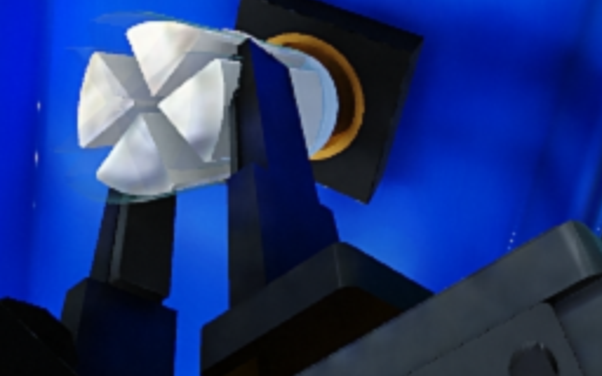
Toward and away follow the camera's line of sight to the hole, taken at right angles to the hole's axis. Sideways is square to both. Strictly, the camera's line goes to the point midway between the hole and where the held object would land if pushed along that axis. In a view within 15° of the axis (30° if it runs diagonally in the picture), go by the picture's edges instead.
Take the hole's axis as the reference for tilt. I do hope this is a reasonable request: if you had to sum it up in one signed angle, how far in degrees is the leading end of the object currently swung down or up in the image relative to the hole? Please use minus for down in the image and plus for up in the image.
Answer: -20°
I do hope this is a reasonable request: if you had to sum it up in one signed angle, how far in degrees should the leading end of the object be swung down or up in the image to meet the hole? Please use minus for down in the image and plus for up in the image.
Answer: +20°
